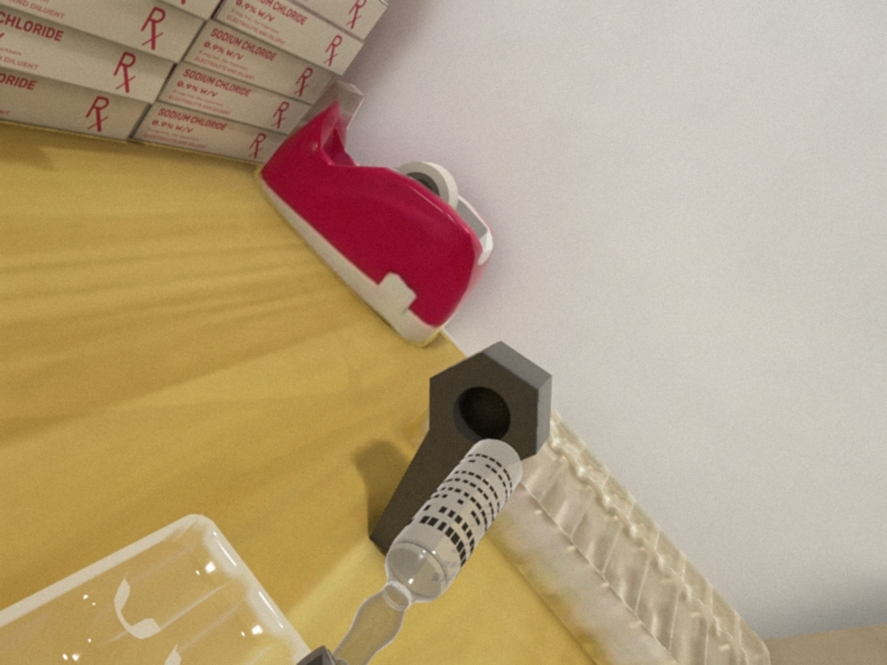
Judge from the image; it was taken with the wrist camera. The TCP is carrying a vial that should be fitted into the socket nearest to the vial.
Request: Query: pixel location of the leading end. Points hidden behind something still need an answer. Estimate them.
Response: [497, 461]
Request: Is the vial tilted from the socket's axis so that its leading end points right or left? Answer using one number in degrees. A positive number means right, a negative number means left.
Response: 7
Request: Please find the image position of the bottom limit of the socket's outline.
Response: [480, 445]
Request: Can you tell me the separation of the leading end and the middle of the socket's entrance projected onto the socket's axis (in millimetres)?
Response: 7.9 mm
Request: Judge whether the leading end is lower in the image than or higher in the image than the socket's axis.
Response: lower
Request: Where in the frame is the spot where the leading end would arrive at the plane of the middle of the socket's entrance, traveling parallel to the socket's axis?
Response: [504, 453]
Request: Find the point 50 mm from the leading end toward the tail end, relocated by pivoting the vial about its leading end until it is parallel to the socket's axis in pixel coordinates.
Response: [440, 531]
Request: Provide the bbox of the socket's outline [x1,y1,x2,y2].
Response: [452, 386, 510, 444]
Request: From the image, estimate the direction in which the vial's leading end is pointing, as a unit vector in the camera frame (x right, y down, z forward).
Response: [0.46, -0.36, 0.81]
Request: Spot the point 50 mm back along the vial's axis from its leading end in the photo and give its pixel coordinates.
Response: [420, 565]
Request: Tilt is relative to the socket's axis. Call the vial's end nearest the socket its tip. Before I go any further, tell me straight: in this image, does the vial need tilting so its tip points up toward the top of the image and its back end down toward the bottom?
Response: No
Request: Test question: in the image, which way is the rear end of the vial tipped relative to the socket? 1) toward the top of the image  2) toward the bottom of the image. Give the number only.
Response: 2
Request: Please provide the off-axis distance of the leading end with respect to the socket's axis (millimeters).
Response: 14.3 mm
